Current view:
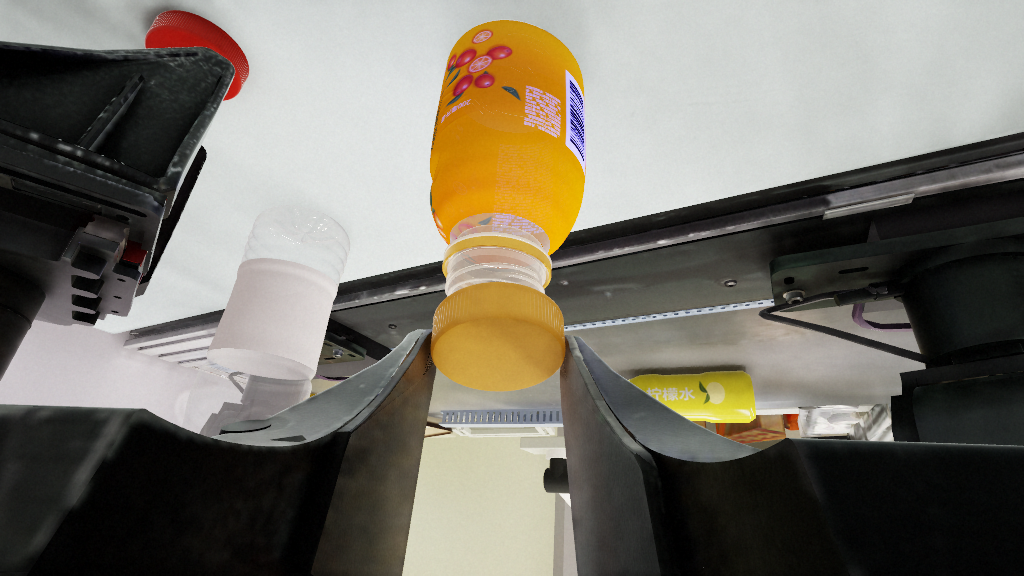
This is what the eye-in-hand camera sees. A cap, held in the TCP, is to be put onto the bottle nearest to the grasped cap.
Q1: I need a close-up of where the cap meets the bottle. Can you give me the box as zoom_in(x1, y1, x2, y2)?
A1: zoom_in(430, 160, 650, 380)
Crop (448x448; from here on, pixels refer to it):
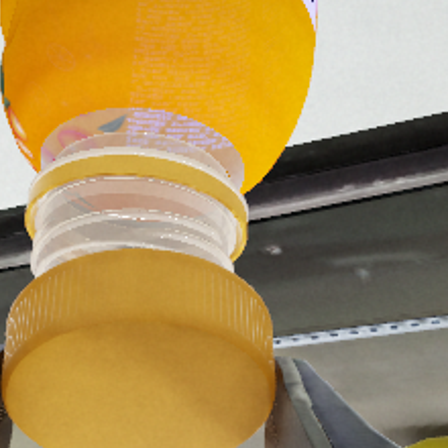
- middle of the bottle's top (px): (130, 288)
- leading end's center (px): (139, 338)
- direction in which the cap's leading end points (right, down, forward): [-0.01, -0.74, 0.68]
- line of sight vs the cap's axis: 52.2°
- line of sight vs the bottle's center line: 64.6°
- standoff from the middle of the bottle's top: 16.3 mm
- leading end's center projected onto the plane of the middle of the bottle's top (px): (149, 242)

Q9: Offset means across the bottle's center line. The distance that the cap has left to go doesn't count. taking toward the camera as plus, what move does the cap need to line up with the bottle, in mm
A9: -17.3 mm

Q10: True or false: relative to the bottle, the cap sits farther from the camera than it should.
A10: False

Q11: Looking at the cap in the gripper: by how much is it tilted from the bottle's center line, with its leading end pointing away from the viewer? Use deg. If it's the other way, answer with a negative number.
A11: +15.4

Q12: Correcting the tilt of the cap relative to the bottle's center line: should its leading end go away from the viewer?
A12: no
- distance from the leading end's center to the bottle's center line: 17.5 mm
